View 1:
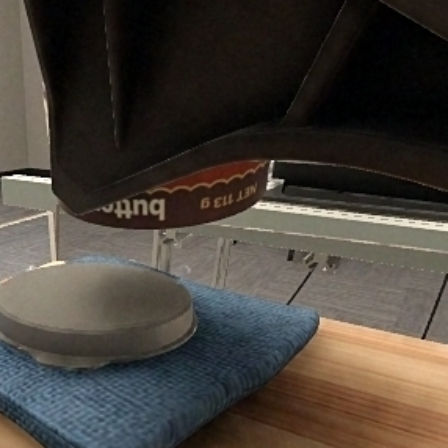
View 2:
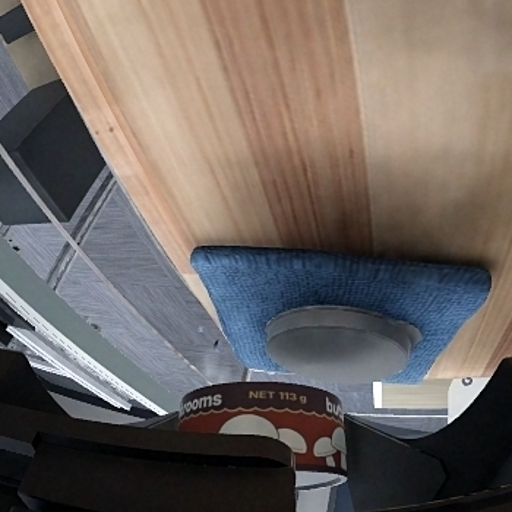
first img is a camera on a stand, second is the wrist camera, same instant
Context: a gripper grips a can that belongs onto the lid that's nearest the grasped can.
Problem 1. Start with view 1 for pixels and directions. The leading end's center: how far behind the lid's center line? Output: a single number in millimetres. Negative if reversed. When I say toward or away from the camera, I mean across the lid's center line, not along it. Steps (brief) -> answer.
View 1: leading end at [158, 186], lid at [92, 290]
View 2: leading end at [261, 411], lid at [336, 360]
Let g be the gap along the axis, d the offset away from view 1's camera, and s the offset to the right in view 1
s ≈ 19.2 mm
In view 1 it looks 32.3 mm out along the axis: 0.94 g + 0.33 d - 0.02 s = 32.3
In view 2 it looks -27.3 mm across the axis (right is positive): -0.78 d - 0.62 s = -27.3
Solving: g = 27.8 mm, d = 19.7 mm
So: 19.7

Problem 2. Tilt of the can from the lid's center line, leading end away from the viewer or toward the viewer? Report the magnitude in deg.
10° away

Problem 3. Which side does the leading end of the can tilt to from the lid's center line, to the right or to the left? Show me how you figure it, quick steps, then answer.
Leading end at [158, 186]
10 mm back along its center line: [158, 152]
If it were straight, that would be at [161, 150]
The difference has a component of 2.6 px to the left
At about 3.31 px/mm, that's 2.6 / 3.31 = 0.8 mm
Its back end leans asin(0.8 / 10) = 5° that way, so its leading end points to the right
So: Right
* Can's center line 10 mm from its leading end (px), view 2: [261, 434]
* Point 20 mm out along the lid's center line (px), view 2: [330, 403]
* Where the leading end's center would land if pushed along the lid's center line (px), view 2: [273, 350]
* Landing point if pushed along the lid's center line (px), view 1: [152, 273]
